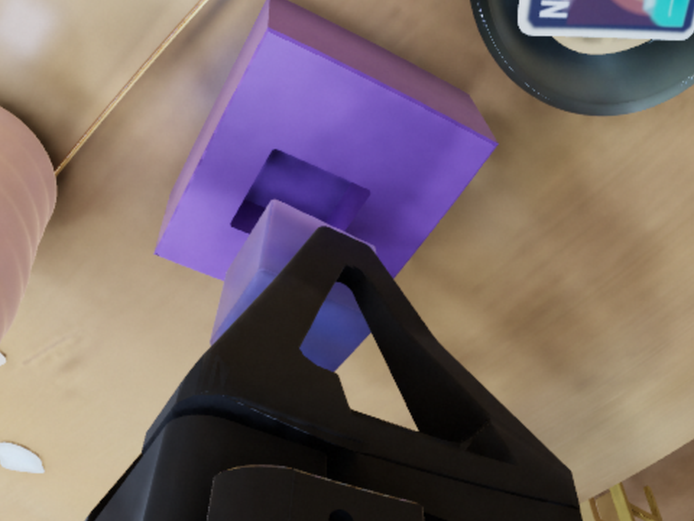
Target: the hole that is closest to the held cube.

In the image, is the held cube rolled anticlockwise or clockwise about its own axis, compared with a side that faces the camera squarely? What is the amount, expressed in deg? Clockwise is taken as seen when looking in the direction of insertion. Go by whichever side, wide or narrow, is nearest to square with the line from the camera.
Clockwise, 24°

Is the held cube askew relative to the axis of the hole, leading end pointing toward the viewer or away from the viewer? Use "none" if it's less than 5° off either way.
none

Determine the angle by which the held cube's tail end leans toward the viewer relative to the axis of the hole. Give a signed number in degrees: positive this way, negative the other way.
1

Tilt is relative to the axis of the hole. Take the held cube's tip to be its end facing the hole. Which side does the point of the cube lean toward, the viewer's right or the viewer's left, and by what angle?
The viewer's right, 4°

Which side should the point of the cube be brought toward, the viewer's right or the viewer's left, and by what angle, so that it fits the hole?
The viewer's left, 4°

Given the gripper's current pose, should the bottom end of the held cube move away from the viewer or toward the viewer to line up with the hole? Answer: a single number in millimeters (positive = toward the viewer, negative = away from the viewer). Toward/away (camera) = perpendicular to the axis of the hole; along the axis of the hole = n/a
0.0
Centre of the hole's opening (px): (299, 209)
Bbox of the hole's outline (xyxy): [228, 147, 372, 262]
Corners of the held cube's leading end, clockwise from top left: (272, 195), (377, 245), (322, 313), (225, 271)
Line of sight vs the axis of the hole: 36°
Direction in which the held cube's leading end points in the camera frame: [0.11, -0.54, 0.84]
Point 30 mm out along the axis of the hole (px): (301, 279)
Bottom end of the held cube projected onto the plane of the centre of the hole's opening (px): (298, 209)
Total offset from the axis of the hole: 0.4 mm
